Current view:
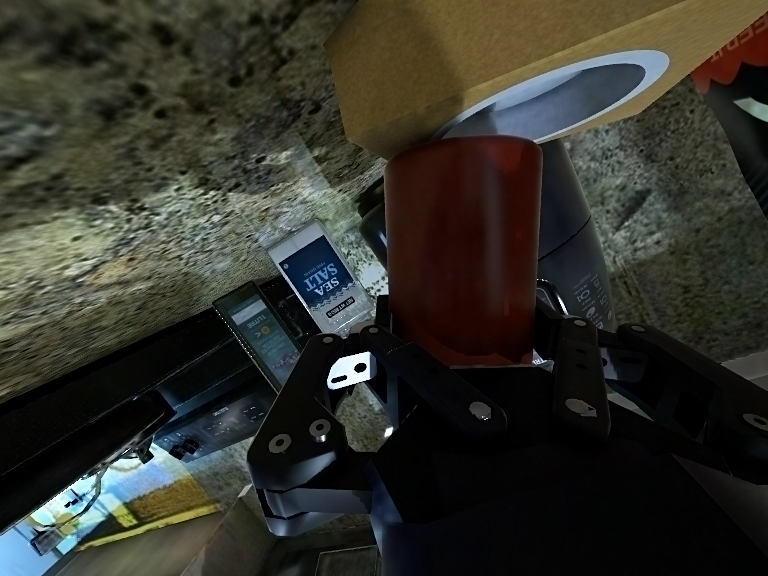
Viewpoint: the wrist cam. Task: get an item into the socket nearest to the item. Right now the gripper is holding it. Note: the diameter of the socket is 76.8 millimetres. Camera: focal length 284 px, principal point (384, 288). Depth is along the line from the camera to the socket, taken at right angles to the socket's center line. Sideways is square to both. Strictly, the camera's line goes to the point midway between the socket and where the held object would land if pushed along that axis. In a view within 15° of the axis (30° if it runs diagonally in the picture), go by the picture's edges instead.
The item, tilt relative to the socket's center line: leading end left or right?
Right
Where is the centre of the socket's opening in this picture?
(526, 123)
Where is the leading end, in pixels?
(457, 158)
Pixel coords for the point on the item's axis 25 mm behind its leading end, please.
(457, 211)
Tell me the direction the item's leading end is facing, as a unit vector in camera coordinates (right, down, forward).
[-0.04, -0.98, -0.17]
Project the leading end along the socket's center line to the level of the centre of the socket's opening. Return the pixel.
(456, 146)
